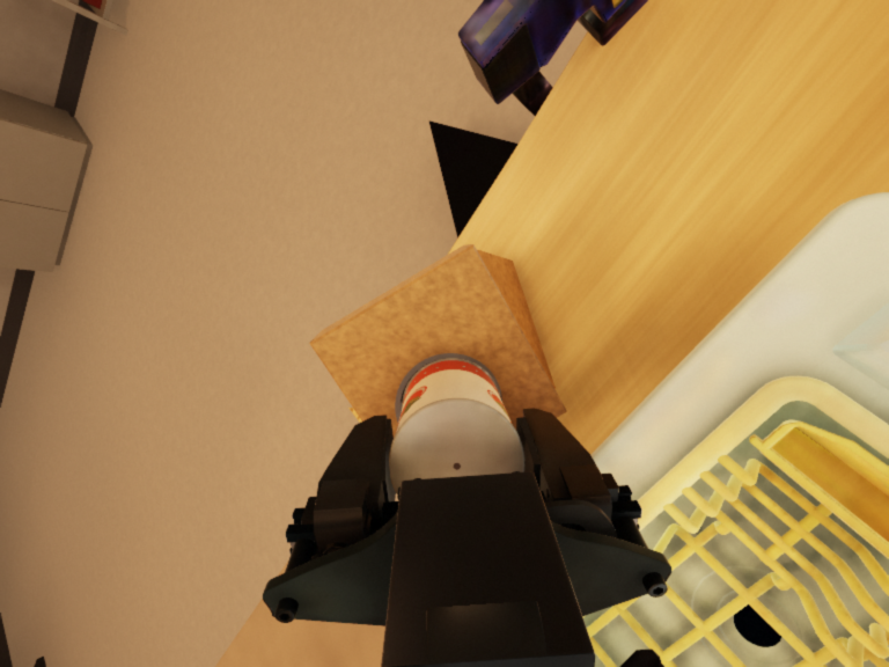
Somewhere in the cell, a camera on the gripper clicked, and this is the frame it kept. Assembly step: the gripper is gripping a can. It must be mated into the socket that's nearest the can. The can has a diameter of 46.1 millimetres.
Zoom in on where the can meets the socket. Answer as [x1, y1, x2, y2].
[330, 300, 540, 510]
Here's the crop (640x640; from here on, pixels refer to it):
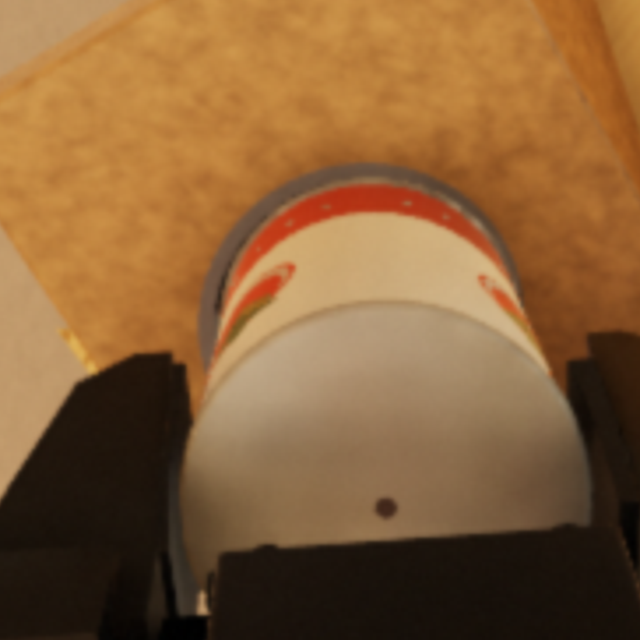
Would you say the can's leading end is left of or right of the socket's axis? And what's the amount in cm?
right, 0.1 cm
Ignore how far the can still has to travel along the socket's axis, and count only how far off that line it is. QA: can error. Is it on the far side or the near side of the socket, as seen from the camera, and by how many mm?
Near side, 3 mm
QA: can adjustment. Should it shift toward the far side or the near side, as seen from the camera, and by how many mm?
Far side, 3 mm
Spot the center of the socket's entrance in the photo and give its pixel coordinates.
(362, 323)
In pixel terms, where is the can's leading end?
(370, 325)
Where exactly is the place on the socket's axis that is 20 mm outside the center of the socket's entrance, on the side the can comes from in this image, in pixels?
(376, 369)
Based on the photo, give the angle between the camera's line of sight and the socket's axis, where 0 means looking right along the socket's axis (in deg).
20°
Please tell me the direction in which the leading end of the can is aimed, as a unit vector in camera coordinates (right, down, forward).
[-0.01, -0.18, 0.98]
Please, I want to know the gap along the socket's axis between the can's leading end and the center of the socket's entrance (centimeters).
1.0 cm
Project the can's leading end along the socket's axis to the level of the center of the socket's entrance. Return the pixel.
(363, 304)
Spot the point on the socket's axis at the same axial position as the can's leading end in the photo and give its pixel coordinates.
(369, 345)
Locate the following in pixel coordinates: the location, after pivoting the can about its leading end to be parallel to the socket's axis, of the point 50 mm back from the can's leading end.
(416, 468)
